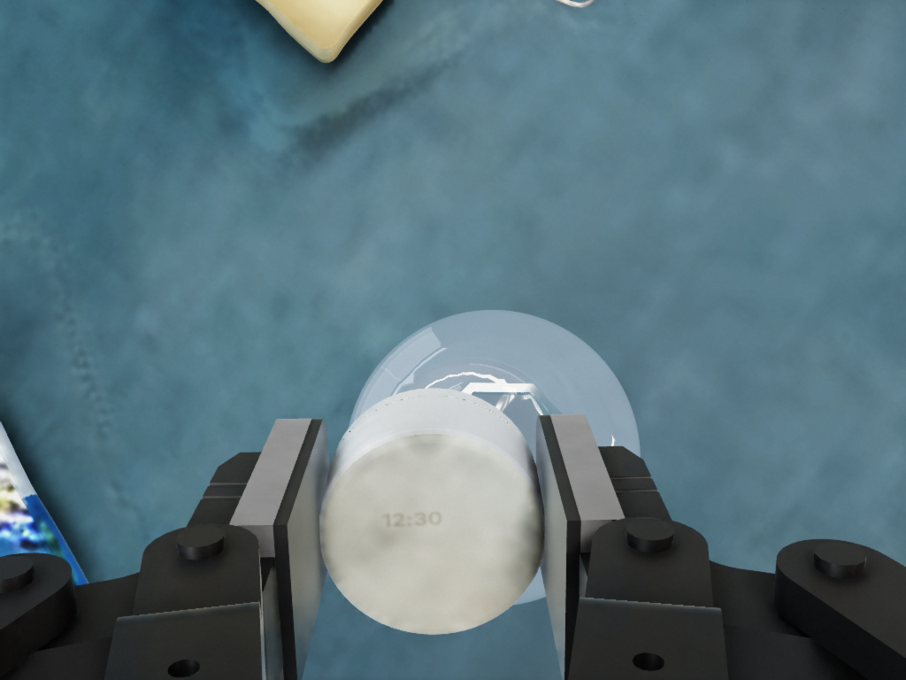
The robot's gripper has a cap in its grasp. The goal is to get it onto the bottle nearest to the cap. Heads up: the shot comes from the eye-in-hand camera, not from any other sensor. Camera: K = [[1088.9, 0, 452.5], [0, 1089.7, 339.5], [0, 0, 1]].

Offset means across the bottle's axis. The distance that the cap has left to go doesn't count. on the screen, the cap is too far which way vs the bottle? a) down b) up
a
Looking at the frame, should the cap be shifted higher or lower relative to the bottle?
Higher
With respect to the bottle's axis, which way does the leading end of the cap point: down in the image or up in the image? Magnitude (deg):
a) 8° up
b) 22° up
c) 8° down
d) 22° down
b
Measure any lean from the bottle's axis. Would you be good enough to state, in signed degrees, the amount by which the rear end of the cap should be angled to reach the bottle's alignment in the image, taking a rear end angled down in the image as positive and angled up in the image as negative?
-22°
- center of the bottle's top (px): (501, 459)
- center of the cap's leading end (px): (433, 484)
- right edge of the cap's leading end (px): (537, 484)
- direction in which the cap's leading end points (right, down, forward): [0.00, -0.30, 0.95]
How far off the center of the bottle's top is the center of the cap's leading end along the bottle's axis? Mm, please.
Hard to tell from nearly end-on: probably 0 to 15 mm. A look from the side would help.
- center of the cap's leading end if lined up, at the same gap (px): (503, 461)
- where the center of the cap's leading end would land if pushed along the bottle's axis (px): (434, 481)
